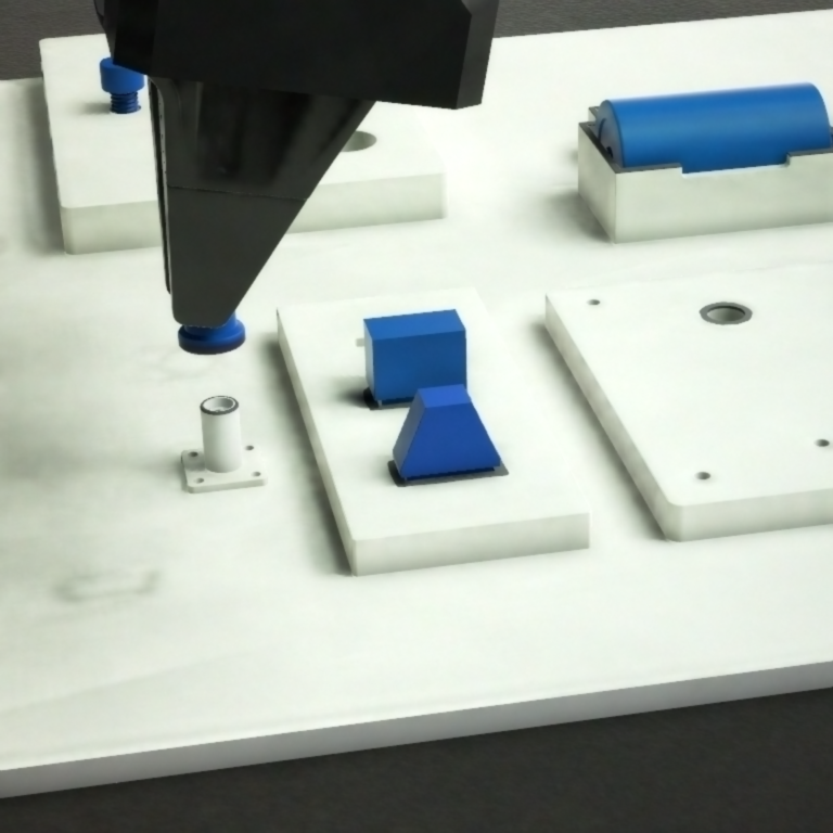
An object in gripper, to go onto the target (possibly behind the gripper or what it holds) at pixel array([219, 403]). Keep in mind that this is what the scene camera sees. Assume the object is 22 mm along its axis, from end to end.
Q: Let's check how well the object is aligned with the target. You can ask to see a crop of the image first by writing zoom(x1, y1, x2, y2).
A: zoom(170, 320, 300, 450)
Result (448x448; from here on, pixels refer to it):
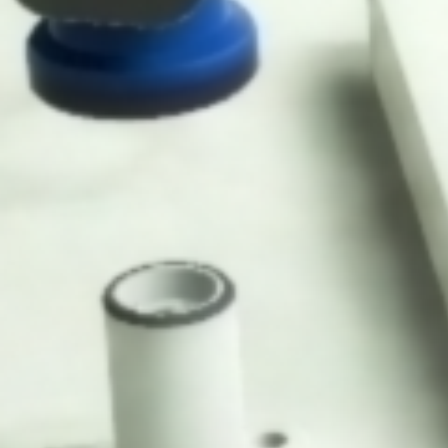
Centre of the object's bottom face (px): [145, 78]
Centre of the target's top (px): [168, 289]
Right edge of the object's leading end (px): [261, 68]
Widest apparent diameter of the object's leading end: 233 px
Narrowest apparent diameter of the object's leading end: 87 px
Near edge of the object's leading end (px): [148, 122]
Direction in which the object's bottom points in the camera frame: [0.05, 0.91, 0.41]
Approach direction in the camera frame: [0.03, 0.89, 0.46]
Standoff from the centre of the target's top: 15 mm
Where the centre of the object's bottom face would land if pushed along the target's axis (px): [161, 294]
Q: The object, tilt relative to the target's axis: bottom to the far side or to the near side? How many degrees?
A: Near side, 3°
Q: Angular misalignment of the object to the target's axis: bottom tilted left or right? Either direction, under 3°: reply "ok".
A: ok
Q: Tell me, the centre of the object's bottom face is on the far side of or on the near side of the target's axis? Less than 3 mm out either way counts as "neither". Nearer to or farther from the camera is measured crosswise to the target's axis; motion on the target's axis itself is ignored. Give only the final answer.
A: neither
